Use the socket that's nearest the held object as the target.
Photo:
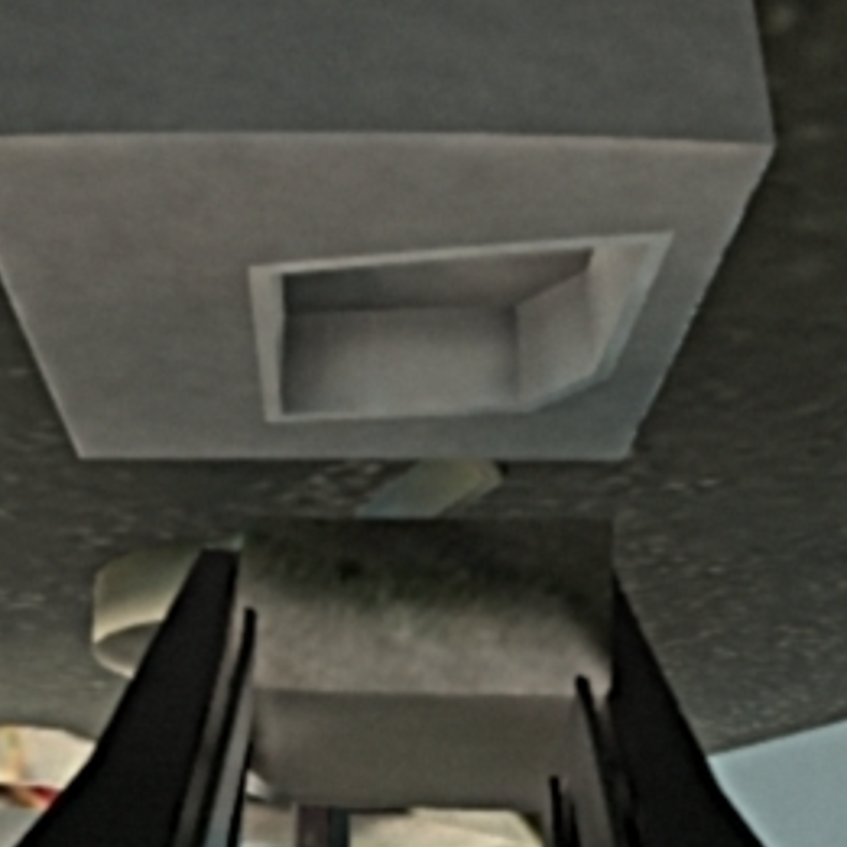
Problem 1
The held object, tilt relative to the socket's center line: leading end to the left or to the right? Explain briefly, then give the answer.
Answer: Leading end at (416, 573)
20 mm back along its center line: (404, 771)
If it were straight, that would be at (419, 772)
The difference has a component of 15.3 px to the left
At about 10.42 px/mm, that's 15.3 / 10.42 = 1.5 mm
Its back end leans asin(1.5 / 20) = 4° that way, so its leading end points to the right
=> right
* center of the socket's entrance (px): (444, 337)
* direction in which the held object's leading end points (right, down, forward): [0.06, -0.93, 0.36]
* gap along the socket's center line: 25.9 mm
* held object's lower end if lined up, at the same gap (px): (450, 573)
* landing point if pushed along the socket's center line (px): (412, 337)
